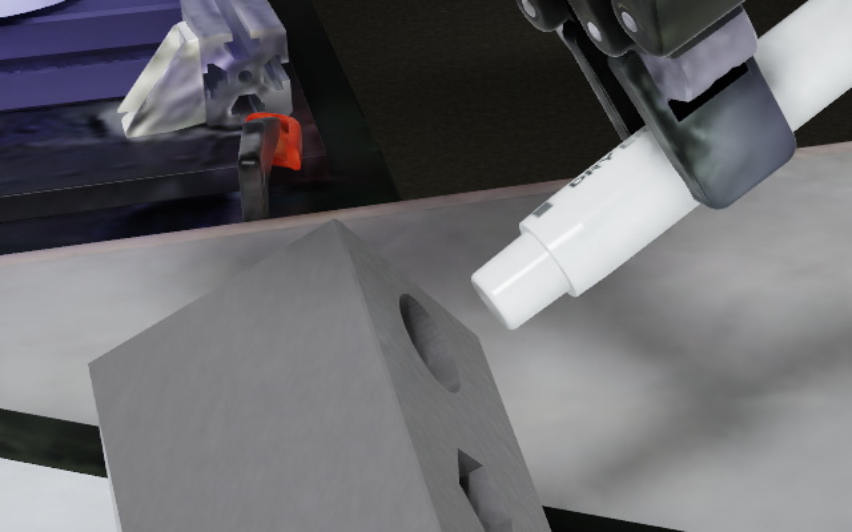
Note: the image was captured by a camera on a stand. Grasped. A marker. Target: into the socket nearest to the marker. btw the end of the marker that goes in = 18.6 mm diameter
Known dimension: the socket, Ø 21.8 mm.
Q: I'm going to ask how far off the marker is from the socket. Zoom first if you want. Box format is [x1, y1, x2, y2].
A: [320, 0, 760, 440]
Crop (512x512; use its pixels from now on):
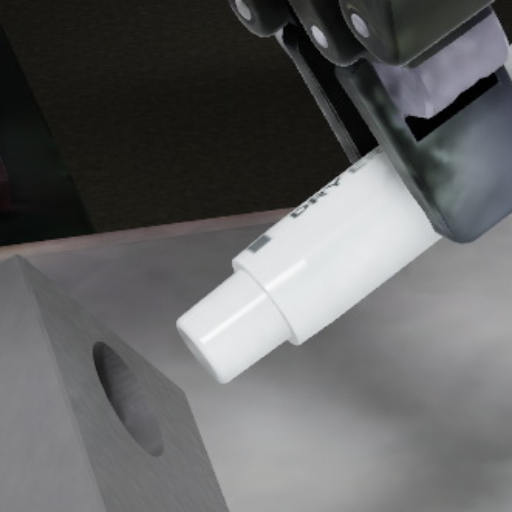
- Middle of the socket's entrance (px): [128, 398]
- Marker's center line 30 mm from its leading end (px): [340, 244]
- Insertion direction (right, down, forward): [-0.84, 0.48, 0.25]
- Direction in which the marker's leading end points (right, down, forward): [-0.79, 0.60, -0.09]
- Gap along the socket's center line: 14.1 mm
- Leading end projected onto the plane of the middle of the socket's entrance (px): [126, 394]

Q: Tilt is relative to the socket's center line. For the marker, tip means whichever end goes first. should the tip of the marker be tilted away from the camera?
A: yes

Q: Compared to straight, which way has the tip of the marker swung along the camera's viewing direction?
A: Toward the camera

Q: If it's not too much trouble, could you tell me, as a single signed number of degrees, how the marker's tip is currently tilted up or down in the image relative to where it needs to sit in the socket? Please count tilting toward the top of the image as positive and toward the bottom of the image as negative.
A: -8°

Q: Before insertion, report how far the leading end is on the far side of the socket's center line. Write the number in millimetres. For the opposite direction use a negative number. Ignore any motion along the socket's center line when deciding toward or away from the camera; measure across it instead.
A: -0.1
